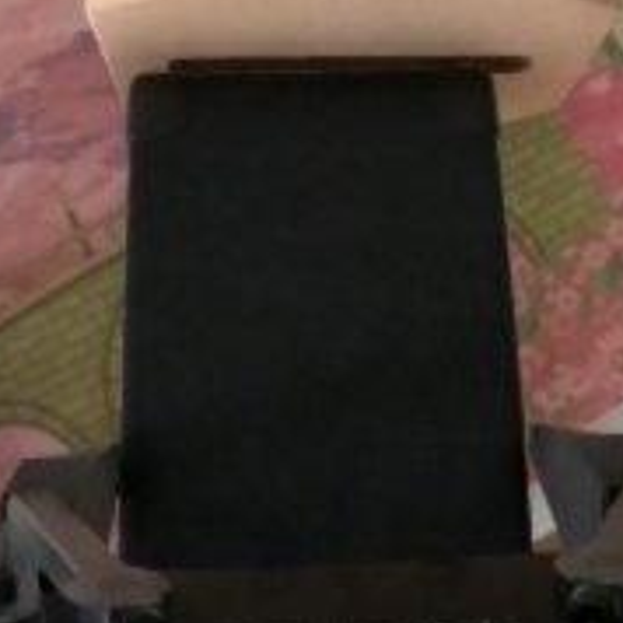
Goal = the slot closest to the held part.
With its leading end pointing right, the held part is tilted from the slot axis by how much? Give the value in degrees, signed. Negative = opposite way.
-1

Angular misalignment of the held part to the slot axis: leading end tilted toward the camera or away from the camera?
Away

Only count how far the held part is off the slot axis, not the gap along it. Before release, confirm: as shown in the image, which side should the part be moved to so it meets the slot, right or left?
Right

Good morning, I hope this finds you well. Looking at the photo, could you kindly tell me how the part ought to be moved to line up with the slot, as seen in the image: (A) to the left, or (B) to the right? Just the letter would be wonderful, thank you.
B
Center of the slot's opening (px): [351, 65]
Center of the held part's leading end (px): [310, 72]
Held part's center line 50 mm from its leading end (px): [319, 287]
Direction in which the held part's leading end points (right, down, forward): [-0.01, -0.89, 0.45]
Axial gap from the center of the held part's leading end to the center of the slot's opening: 1.7 mm
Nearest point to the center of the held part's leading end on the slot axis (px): [351, 72]
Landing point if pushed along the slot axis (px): [310, 65]
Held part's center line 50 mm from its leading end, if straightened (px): [314, 297]
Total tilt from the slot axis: 9 degrees
